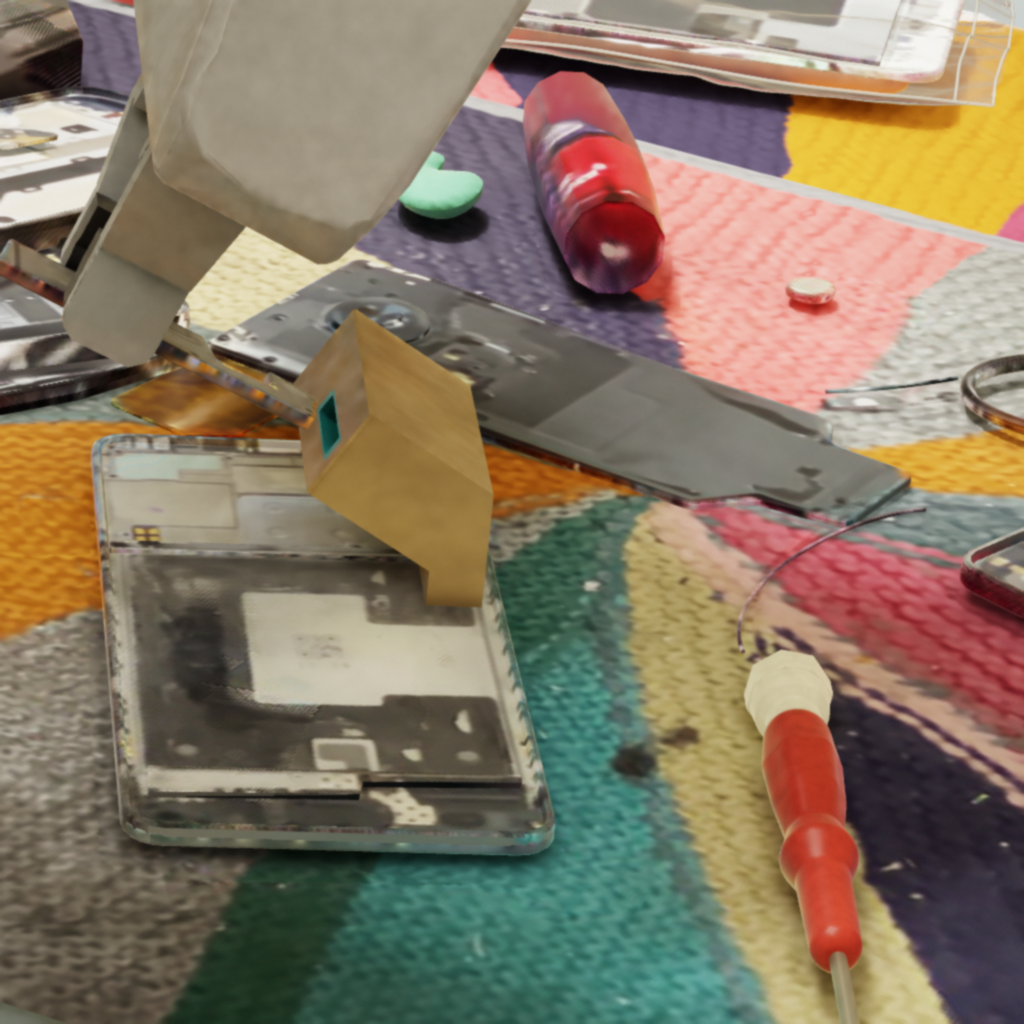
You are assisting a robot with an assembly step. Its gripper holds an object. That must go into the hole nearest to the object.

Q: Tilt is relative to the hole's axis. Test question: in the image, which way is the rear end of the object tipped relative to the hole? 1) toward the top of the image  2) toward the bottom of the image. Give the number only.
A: 2
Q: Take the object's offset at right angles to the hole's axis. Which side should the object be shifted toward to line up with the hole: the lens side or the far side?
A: the far side
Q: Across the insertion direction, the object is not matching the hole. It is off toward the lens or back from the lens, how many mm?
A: Toward the lens, 4.7 mm.
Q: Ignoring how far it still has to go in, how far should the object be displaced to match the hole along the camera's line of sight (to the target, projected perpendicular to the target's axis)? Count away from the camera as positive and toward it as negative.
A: +4.7 mm
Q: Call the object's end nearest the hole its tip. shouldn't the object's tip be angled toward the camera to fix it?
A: no
